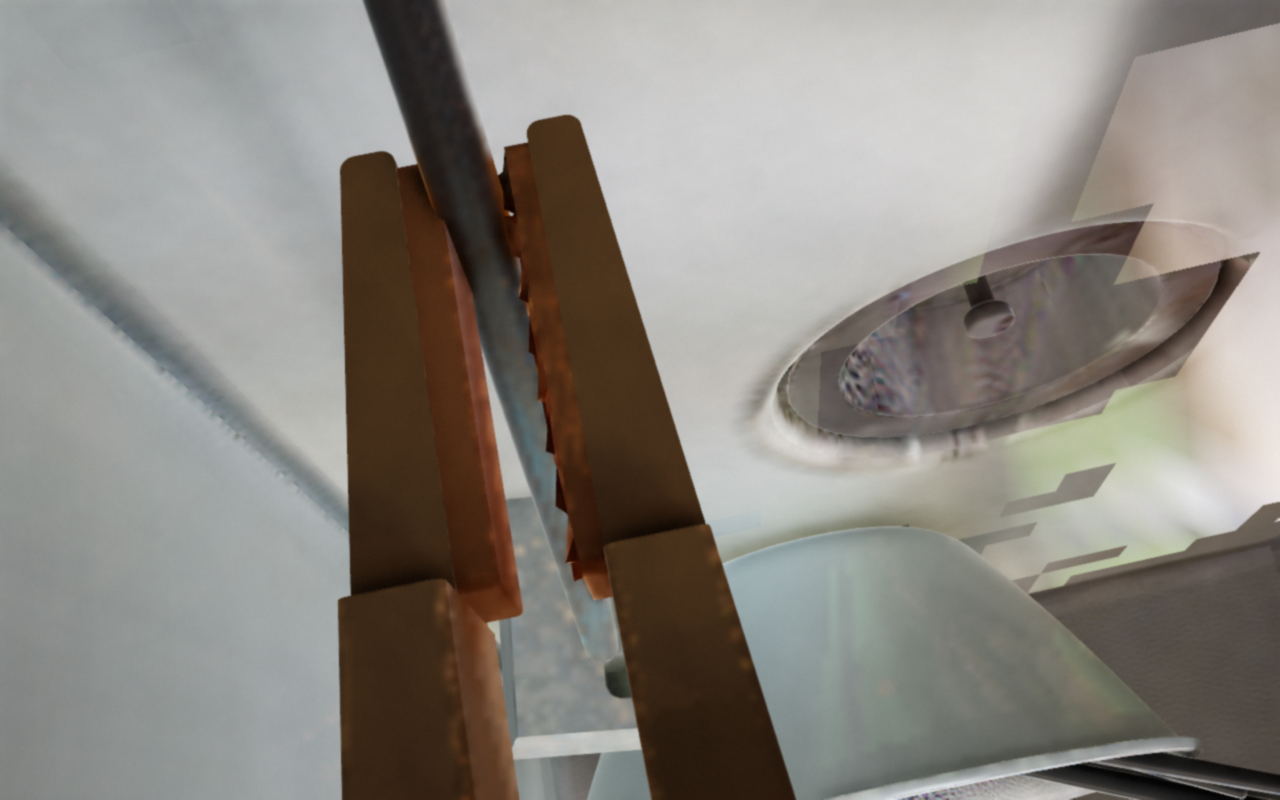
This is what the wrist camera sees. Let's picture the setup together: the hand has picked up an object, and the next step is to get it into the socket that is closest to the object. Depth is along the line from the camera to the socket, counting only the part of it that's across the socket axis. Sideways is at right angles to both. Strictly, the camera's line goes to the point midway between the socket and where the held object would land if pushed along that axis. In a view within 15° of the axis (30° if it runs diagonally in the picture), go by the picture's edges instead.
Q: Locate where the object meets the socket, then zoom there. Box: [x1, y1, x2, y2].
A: [500, 570, 690, 760]
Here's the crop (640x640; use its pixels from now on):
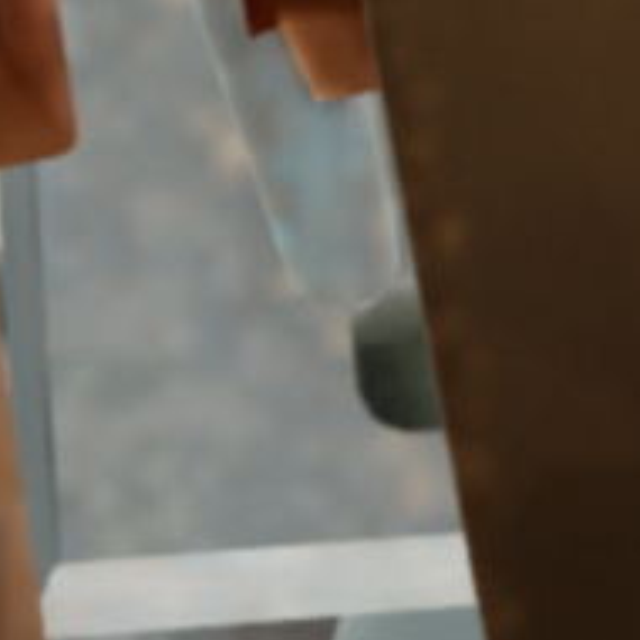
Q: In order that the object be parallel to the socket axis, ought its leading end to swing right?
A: No
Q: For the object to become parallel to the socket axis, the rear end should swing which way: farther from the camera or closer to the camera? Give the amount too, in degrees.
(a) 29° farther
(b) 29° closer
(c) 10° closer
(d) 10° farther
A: d
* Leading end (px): (342, 244)
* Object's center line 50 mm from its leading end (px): (289, 71)
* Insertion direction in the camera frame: [-0.17, 0.45, 0.88]
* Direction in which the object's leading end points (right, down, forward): [0.03, 0.37, 0.93]
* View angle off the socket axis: 17°
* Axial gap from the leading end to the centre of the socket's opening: 22.2 mm
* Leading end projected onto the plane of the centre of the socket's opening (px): (297, 330)
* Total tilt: 12°
